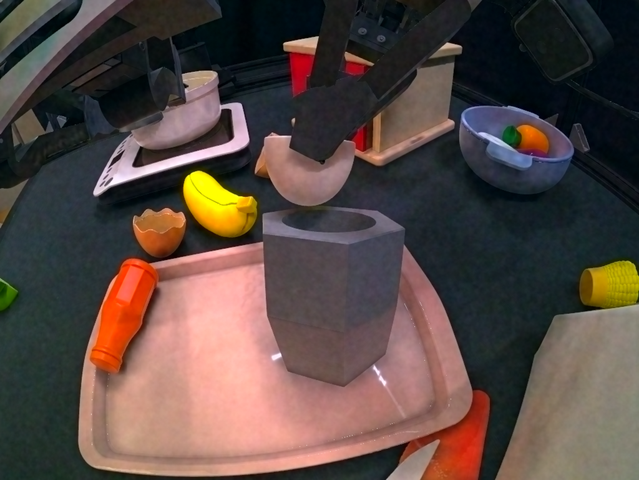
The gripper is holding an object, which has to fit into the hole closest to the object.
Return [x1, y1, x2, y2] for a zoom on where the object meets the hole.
[180, 70, 440, 330]
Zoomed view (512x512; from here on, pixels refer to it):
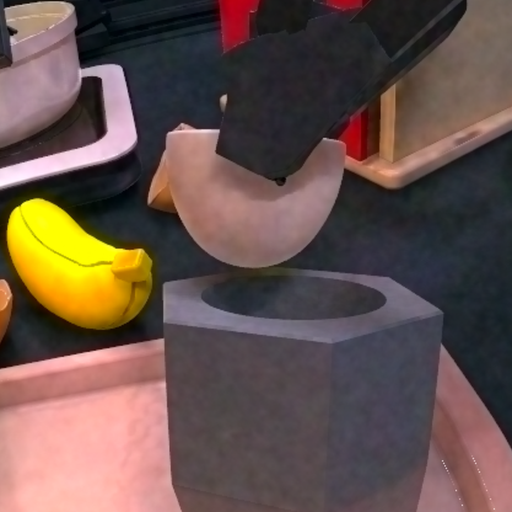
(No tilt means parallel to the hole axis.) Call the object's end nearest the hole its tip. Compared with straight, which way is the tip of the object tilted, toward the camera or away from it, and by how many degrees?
Toward the camera, 3°
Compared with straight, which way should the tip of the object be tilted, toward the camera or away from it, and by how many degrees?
Away from the camera, 3°
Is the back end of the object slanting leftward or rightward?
It slants rightward.
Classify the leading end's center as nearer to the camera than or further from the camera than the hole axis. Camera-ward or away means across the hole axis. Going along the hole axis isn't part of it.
further
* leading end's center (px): [248, 266]
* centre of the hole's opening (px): [293, 294]
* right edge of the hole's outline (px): [385, 296]
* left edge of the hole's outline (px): [201, 293]
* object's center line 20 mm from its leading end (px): [254, 177]
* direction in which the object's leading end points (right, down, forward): [-0.07, 0.97, 0.25]
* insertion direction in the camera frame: [-0.01, 0.96, 0.30]
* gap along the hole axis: 4.3 mm
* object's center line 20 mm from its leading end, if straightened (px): [249, 177]
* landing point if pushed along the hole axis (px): [248, 285]
